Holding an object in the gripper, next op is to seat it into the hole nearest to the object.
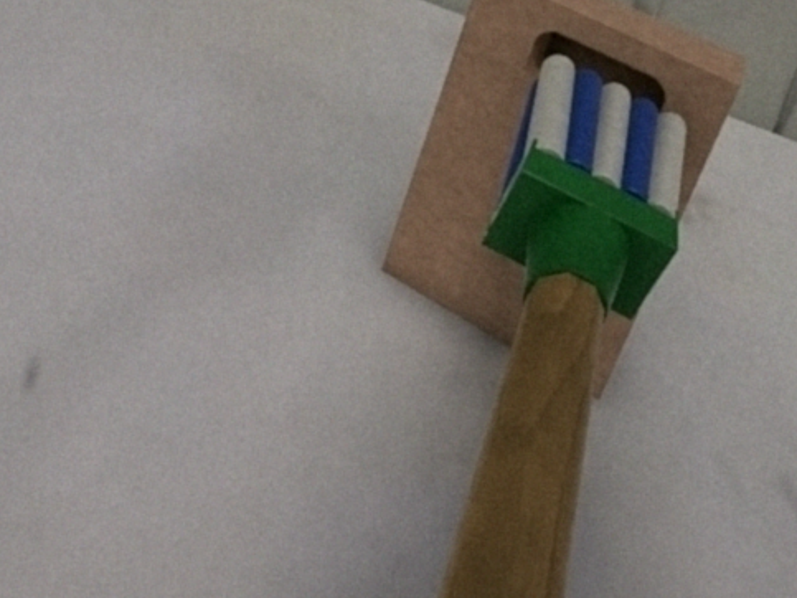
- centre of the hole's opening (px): [593, 82]
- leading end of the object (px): [608, 107]
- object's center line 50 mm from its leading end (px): [580, 235]
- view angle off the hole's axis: 23.8 degrees
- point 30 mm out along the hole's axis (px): [559, 116]
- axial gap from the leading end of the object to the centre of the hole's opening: 19.5 mm
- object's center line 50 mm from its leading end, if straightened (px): [538, 194]
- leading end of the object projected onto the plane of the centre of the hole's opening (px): [625, 86]

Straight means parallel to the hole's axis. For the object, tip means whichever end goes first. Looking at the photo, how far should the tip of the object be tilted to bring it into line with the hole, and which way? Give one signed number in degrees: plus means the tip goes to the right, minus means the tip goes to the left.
9.0°

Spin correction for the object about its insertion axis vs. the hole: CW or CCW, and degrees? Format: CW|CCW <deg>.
CCW 7.3

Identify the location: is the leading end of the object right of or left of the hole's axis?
right

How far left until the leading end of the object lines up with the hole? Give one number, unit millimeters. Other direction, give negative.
9.9

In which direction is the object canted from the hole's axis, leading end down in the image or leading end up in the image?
up

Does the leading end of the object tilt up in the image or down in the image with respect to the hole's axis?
up

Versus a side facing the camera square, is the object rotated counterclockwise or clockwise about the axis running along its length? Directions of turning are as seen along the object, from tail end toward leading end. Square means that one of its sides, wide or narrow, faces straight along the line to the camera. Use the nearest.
clockwise
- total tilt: 12.6 degrees
